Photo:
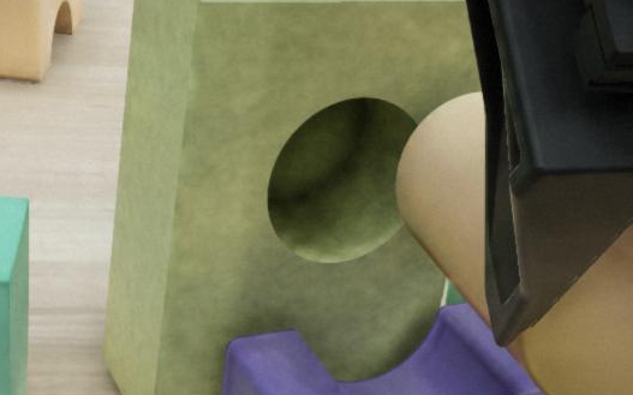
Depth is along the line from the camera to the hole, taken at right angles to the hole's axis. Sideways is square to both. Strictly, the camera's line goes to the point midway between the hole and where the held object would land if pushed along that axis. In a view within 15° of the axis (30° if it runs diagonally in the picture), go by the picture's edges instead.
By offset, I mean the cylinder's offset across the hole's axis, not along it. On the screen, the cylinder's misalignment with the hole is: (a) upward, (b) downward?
(a) upward
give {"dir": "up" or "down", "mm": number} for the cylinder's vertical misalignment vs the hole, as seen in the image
{"dir": "up", "mm": 21.2}
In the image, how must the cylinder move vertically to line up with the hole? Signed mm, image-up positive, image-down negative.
-21.2 mm
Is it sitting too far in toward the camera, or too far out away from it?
Too far out away from it
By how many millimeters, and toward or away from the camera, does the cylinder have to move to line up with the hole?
13.6 mm toward the camera.
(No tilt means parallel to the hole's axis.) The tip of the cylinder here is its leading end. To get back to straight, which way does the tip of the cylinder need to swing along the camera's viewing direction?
Toward the camera
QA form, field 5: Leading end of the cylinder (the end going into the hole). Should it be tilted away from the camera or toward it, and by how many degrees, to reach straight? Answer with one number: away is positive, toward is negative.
-13°
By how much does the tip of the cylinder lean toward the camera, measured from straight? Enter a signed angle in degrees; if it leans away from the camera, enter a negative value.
-13°
